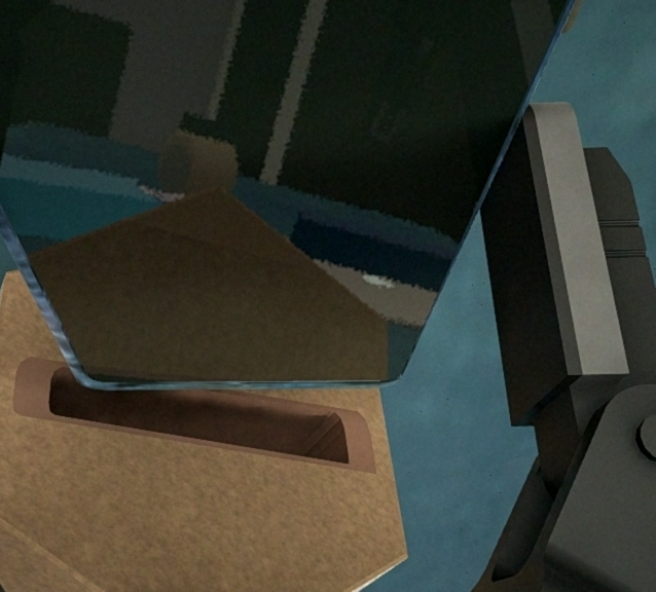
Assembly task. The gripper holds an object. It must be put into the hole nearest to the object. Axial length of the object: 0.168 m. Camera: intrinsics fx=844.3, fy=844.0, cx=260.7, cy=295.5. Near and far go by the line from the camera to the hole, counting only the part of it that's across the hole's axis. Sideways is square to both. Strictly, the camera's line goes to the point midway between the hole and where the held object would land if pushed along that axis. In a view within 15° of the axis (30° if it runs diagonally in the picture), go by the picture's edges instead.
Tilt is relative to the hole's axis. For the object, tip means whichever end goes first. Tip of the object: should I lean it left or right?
Left.

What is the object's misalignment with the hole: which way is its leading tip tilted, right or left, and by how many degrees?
Right, 13.2 degrees

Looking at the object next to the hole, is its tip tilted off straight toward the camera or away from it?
Its tip is tilted off away from the camera.

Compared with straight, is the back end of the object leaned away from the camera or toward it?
Toward the camera
